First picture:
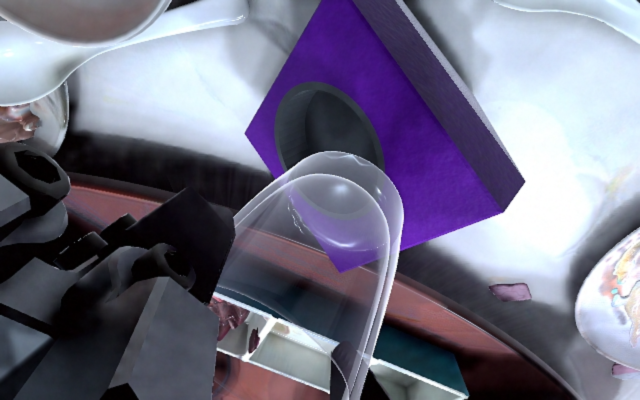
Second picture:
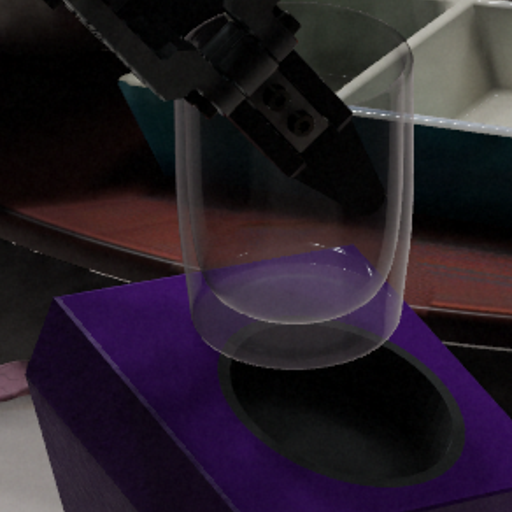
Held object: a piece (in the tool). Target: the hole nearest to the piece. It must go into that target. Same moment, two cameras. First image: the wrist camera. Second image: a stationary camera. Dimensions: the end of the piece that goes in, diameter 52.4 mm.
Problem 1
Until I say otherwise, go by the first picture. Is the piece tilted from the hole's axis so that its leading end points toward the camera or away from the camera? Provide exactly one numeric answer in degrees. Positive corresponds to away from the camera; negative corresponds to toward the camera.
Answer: 13.7
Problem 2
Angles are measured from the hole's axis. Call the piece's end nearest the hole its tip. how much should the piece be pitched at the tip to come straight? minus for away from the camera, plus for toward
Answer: +13.7°
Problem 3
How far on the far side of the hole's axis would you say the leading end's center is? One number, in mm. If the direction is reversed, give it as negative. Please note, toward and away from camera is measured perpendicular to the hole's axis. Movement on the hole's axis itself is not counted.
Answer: -3
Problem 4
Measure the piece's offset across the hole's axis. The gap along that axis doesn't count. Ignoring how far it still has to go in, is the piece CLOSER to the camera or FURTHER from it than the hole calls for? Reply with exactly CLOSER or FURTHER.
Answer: CLOSER
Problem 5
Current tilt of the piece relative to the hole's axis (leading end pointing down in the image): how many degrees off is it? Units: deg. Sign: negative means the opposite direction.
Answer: -13.5
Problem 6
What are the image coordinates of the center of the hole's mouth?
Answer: [323, 156]
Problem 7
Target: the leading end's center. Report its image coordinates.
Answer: [342, 205]
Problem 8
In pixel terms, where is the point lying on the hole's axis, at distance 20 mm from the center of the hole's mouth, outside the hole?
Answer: [288, 174]
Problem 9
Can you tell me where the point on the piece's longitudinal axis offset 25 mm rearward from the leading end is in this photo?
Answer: [318, 245]
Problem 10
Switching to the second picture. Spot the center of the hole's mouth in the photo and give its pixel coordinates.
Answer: [342, 400]
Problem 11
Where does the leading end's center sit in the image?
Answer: [296, 315]
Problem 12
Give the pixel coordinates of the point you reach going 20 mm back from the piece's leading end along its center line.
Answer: [295, 242]
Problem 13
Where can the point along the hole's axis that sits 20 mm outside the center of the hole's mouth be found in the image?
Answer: [369, 334]
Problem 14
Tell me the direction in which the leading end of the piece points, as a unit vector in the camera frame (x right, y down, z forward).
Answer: [-0.01, 0.86, 0.50]
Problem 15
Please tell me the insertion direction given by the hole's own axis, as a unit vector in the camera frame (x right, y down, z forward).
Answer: [-0.33, 0.78, 0.54]
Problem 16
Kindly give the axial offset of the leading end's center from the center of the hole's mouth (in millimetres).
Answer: 8
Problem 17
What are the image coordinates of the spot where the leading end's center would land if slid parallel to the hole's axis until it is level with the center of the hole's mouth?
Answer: [285, 341]
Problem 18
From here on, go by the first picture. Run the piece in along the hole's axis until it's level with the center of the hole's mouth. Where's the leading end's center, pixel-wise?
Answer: [354, 197]
